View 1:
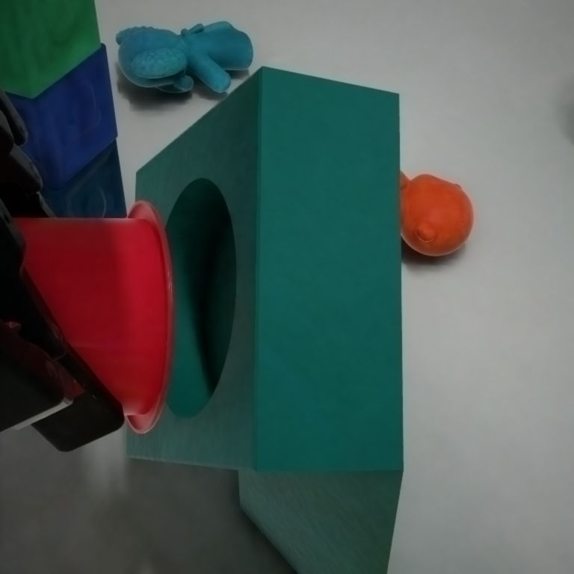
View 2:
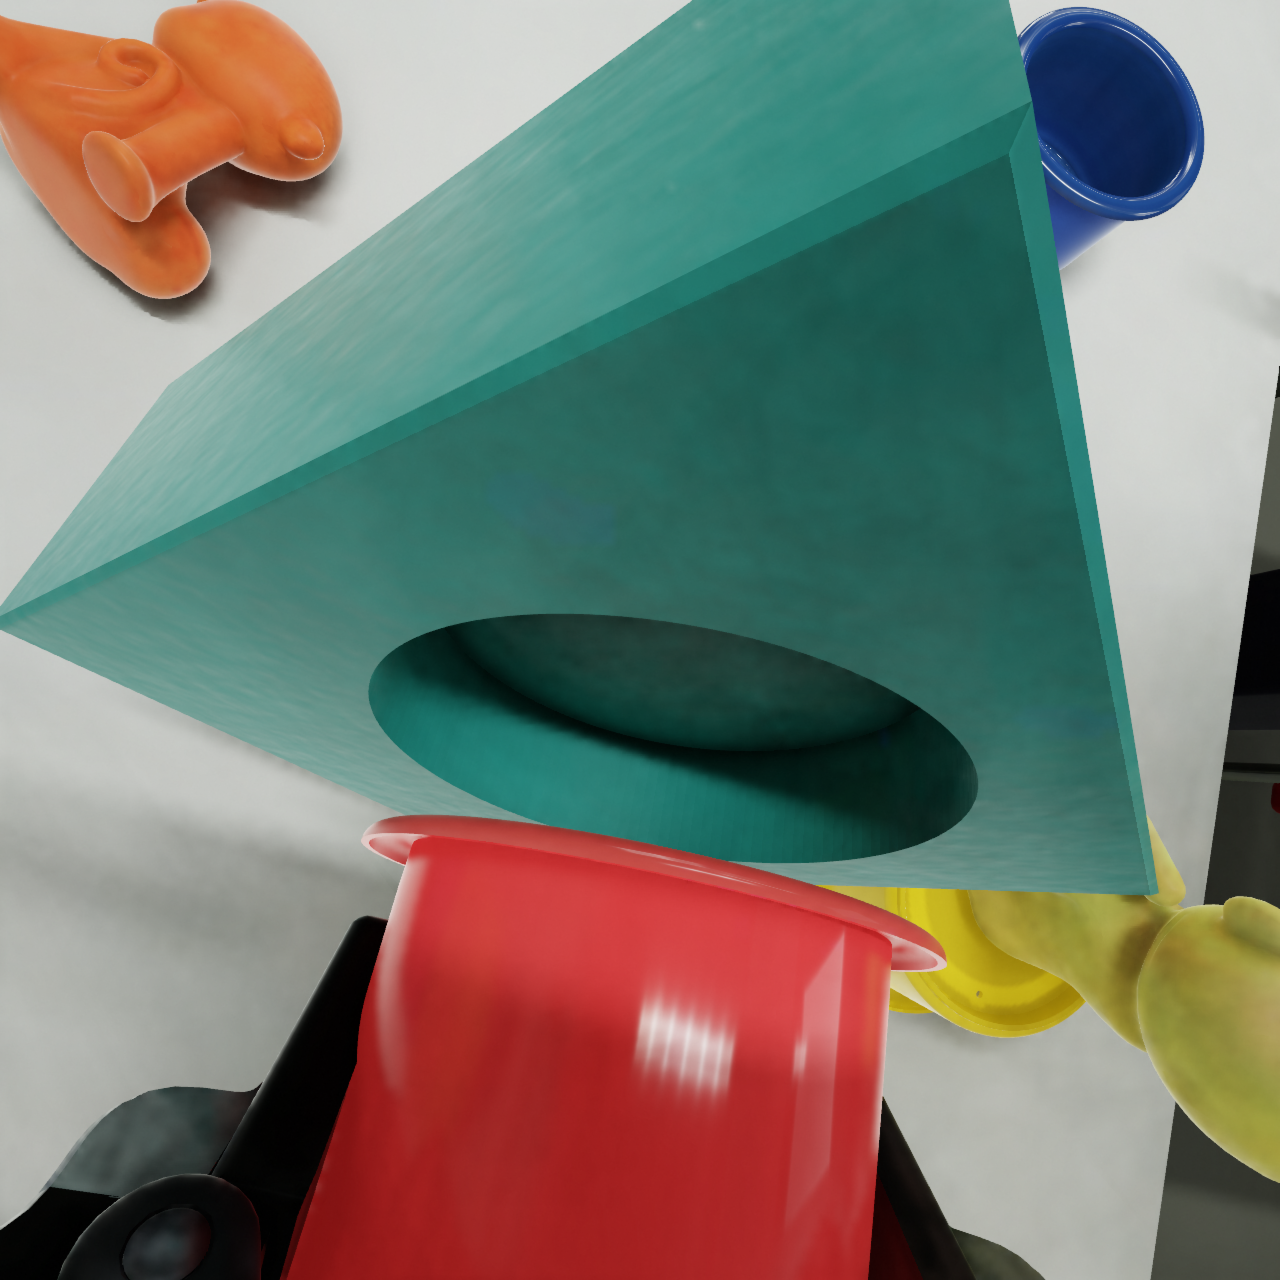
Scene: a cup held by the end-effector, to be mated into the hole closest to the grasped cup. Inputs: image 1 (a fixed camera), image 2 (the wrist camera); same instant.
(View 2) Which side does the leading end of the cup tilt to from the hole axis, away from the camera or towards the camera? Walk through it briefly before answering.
Leading end at (647, 888)
30 mm back along its center line: (594, 1170)
If it were straight, that would be at (600, 1176)
The difference has a component of 3.3 px away from the camera
At about 1.26 px/mm, that's 3.3 / 1.26 = 2.6 mm
Its rear end leans asin(2.6 / 30) = 5° that way, so its leading end points towards the camera
Final answer: Towards
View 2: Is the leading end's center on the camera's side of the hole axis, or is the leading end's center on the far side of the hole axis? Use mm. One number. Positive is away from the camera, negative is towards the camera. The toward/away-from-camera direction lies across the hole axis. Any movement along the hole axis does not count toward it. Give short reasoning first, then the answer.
View 2: leading end at (647, 888), hole at (659, 776)
View 1: leading end at (146, 316), hole at (189, 297)
Let g be the gap along the axis, d the offset away from view 2's camera, and s the offset to the right in view 2
s ≈ 0.9 mm
In view 2 it looks 14.1 mm out along the axis: 0.94 g + 0.34 d = 14.1
In view 1 it looks 6.6 mm across the axis (down is positive): 0.9 d + 0.44 s = 6.6
Solving: g = 12.5 mm, d = 6.9 mm
Final answer: 6.9
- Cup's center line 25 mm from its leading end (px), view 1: (62, 316)
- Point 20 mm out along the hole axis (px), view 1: (126, 293)
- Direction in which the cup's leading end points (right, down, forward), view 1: [0.92, 0.01, 0.38]
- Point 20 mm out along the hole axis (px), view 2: (631, 941)
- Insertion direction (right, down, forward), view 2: [0.17, -0.85, 0.51]
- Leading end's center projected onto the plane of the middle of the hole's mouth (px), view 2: (662, 795)
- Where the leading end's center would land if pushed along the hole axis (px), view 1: (185, 318)
